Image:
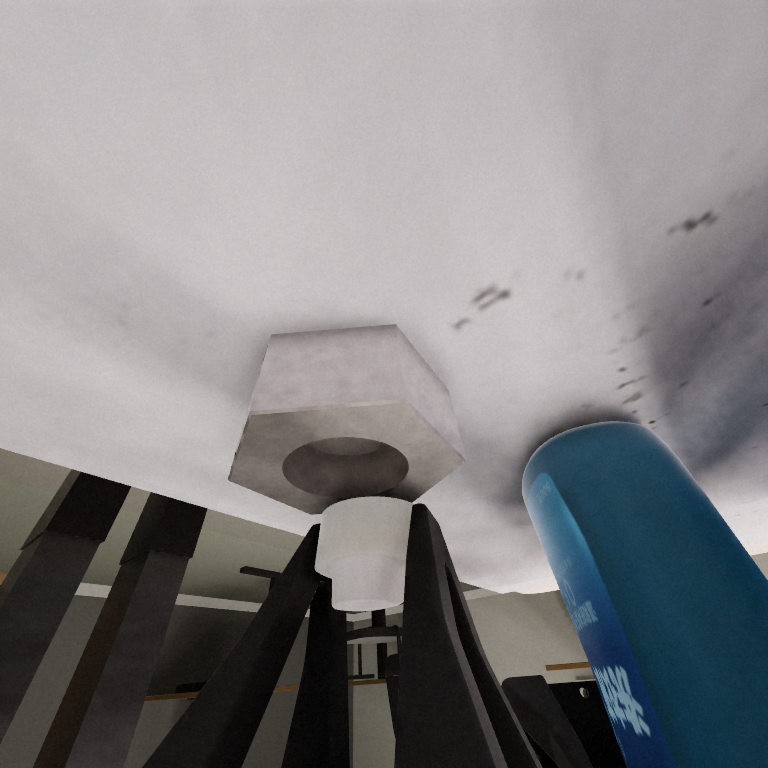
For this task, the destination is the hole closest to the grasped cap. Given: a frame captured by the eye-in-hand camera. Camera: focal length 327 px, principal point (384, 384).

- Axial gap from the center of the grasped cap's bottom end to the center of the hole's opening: 0.5 cm
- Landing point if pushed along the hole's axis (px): (373, 503)
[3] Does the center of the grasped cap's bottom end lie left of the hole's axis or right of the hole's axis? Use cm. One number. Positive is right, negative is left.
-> 0.8
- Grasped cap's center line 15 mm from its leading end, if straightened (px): (375, 573)
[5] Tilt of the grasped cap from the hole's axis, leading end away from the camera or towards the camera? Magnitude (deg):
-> 0 deg
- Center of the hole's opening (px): (346, 471)
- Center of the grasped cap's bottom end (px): (373, 518)
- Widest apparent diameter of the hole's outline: 127 px
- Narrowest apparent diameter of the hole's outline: 60 px
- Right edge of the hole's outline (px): (408, 469)
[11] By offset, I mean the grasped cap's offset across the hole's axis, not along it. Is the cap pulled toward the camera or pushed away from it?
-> pushed
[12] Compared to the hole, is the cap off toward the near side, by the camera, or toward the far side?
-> Toward the far side, 21 mm.
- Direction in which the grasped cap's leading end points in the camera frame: [-0.02, -0.73, 0.68]
